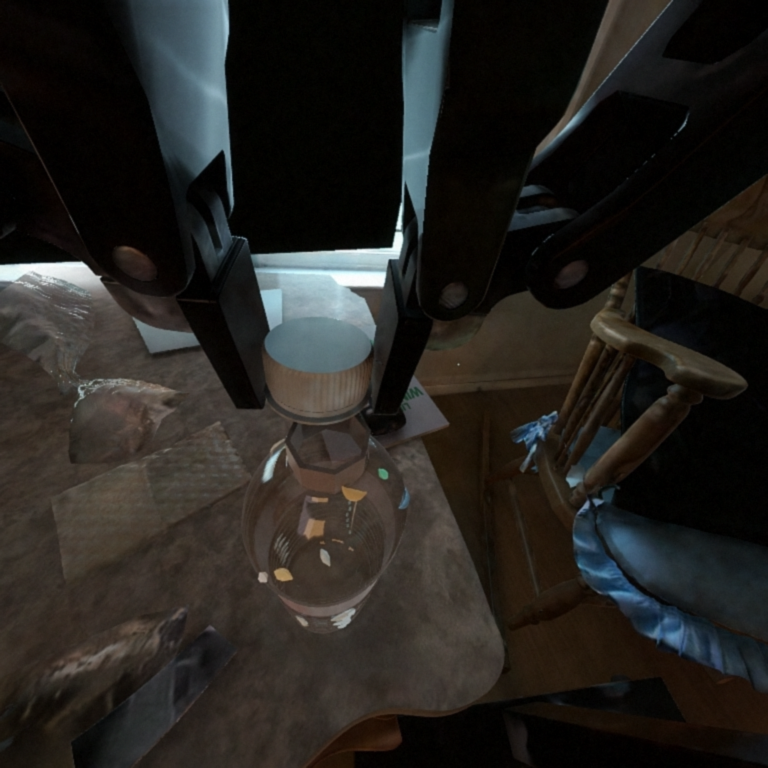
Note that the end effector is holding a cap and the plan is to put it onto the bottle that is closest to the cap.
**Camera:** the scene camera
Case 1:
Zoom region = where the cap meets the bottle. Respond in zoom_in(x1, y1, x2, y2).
zoom_in(230, 330, 430, 530)
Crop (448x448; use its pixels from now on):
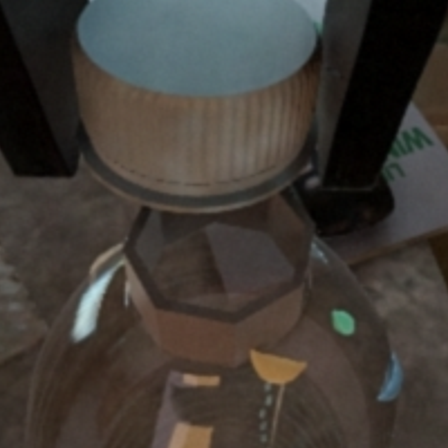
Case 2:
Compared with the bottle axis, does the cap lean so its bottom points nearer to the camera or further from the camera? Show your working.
If it were straight, the cap would be seen about 45° from end-on
It's seen about 49° from end-on
Its rear end leans 49 - 45 = 4° further from the camera, so its bottom points nearer to the camera
Answer: nearer
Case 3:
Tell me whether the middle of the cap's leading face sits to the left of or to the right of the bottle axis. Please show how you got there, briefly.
Bottom at (202, 126), bottle at (222, 236)
Gap along the axis ≈ 8.2 mm
Pushed straight on, it lands at (203, 166)
Its miss has a component of 18.2 px to the left
Scale that way ≈ 7.58 px/mm
Offset = 18.2 / 7.58 = 2.4 mm
Answer: left
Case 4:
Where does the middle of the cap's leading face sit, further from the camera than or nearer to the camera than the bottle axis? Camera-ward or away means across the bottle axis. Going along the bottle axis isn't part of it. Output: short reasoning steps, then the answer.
Bottom at (202, 126), bottle at (222, 236)
Gap along the axis ≈ 8.2 mm
Pushed straight on, it lands at (203, 166)
Its miss has a component of 70.0 px further from the camera
Scale that way ≈ 5.88 px/mm
Offset = 70.0 / 5.88 = 11.9 mm
Answer: further
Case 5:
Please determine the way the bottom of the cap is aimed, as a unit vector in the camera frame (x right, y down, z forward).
[-0.15, 0.76, 0.64]
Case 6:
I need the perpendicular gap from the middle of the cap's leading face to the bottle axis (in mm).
12.1
